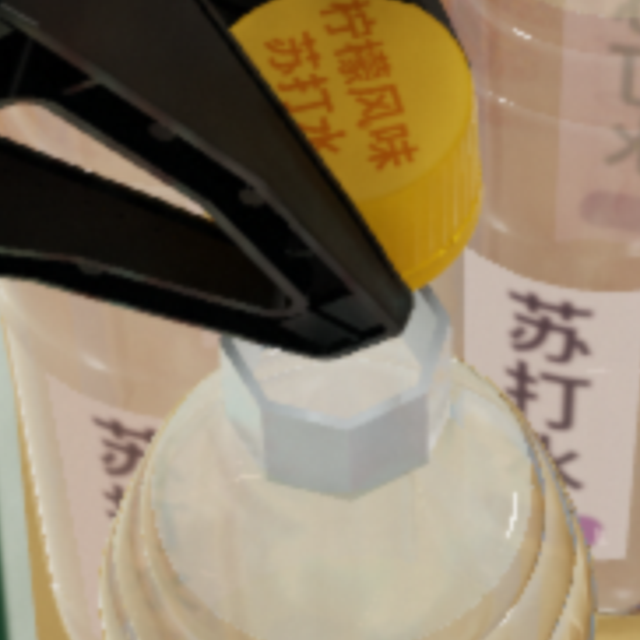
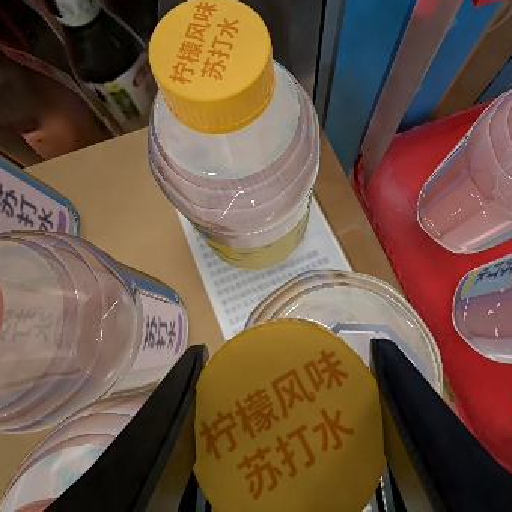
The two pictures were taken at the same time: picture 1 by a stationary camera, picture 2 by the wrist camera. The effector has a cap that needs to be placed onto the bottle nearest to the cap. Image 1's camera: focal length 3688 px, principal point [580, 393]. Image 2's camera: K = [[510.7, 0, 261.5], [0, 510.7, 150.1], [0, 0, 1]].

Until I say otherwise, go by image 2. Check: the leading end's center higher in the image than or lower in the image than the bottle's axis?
Lower
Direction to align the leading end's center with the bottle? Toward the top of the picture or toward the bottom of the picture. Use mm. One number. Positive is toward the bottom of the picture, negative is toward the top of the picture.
-3
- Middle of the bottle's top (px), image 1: [335, 330]
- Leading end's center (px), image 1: [343, 192]
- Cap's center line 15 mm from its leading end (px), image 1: [337, 112]
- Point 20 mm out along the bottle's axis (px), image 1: [329, 230]
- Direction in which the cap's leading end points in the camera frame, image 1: [-0.01, 0.53, 0.85]
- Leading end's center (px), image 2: [287, 408]
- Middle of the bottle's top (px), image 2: [364, 390]
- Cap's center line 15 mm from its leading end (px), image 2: [286, 422]
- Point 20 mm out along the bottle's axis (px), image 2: [382, 401]
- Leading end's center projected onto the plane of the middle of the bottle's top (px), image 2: [287, 404]
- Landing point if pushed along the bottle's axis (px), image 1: [344, 219]
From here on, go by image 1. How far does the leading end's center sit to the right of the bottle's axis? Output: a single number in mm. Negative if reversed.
2
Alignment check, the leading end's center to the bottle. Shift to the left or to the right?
Left
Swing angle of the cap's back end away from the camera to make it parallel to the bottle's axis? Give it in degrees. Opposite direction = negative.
-1
